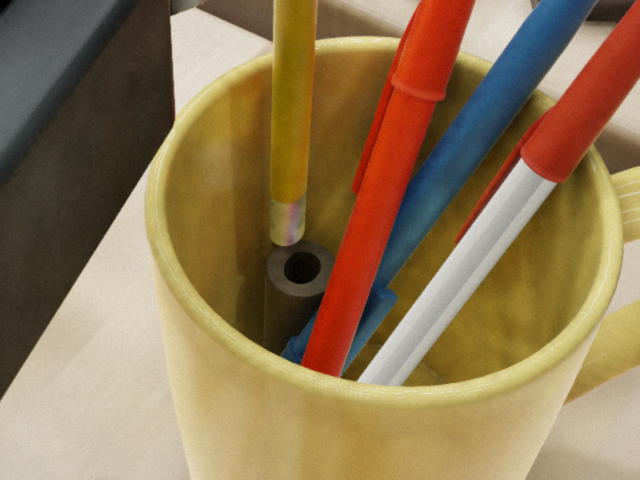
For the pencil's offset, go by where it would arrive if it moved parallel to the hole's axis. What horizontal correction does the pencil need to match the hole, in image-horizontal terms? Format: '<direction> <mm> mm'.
right 4.0 mm
